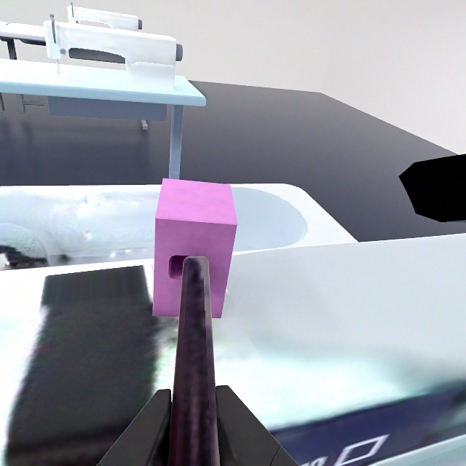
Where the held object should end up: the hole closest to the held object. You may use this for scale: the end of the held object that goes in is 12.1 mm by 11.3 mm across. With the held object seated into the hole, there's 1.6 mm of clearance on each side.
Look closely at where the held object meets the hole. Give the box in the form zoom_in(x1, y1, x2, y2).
zoom_in(110, 180, 260, 330)
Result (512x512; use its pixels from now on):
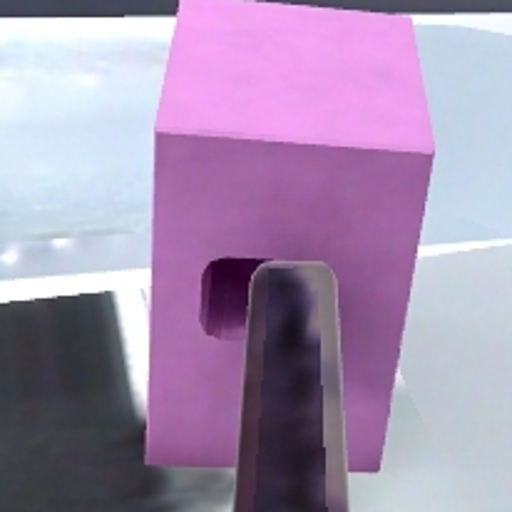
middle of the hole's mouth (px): [256, 301]
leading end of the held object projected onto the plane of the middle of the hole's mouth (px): [294, 251]
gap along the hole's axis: 7.0 mm

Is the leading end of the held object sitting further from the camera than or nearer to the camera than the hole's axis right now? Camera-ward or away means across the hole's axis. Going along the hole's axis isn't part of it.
nearer

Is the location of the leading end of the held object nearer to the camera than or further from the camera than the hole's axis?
nearer
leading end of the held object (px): [294, 283]
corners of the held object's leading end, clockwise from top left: [252, 255], [334, 254], [333, 309], [255, 310]
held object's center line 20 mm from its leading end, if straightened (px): [293, 389]

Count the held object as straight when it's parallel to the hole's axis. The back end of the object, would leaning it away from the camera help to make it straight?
No

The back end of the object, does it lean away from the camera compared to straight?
Yes
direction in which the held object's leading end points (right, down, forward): [-0.07, -0.68, 0.73]

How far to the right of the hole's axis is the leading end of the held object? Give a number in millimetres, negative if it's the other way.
+4.9
